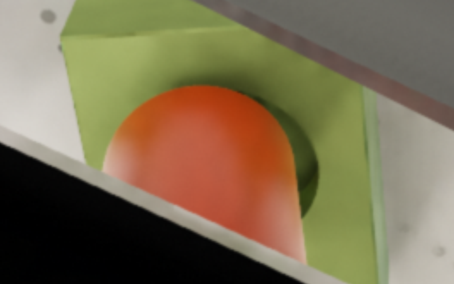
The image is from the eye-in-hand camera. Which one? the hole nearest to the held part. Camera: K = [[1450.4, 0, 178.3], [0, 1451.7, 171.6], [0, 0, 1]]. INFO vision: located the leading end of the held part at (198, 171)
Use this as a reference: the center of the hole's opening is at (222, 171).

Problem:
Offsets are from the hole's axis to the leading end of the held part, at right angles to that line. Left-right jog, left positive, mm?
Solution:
-4.2 mm
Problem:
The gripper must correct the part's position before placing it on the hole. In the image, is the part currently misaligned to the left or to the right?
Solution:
To the left
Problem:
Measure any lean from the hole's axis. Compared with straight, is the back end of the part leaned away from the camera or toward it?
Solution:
Toward the camera
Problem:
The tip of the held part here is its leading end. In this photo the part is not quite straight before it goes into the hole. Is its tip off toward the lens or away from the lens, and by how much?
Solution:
Away from the lens, 11.6°
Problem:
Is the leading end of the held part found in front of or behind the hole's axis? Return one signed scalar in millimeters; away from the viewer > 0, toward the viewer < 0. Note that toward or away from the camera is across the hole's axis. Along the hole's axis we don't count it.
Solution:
-4.0
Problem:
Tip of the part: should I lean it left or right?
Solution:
Right.
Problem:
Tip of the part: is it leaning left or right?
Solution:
Left.
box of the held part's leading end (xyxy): [103, 82, 292, 255]
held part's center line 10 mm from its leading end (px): (201, 194)
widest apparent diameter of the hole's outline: 193 px
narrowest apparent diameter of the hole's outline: 157 px
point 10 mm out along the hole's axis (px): (215, 202)
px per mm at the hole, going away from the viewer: 4.5
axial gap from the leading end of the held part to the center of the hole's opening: 7.6 mm
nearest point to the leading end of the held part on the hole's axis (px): (217, 194)
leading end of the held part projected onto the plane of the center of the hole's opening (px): (203, 148)
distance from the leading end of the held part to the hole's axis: 5.8 mm
